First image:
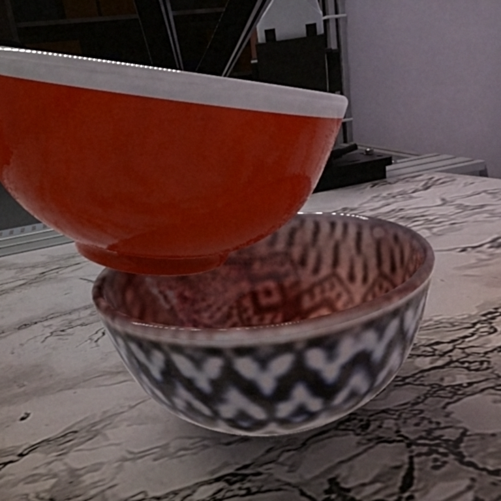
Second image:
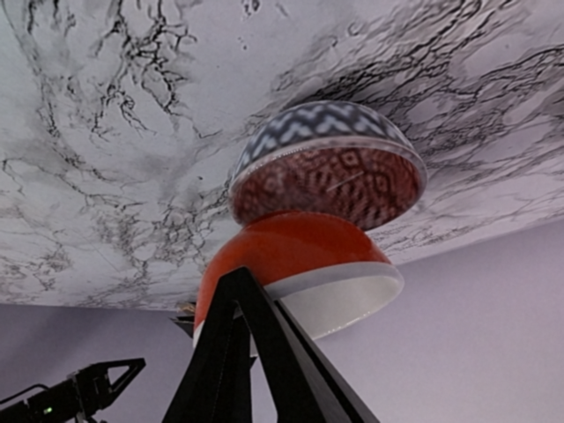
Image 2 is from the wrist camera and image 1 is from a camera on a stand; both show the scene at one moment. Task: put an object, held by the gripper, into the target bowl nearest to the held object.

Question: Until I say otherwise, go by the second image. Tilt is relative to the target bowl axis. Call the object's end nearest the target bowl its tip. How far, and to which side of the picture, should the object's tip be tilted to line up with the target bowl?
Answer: 13° to the right

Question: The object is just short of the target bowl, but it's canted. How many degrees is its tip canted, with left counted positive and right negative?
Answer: +13°

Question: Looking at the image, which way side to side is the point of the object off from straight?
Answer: Left

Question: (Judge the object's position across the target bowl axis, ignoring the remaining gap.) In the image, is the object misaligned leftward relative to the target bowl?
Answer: Yes

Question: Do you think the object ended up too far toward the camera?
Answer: No

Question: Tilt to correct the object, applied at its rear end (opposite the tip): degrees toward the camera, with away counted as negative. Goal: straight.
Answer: -7°
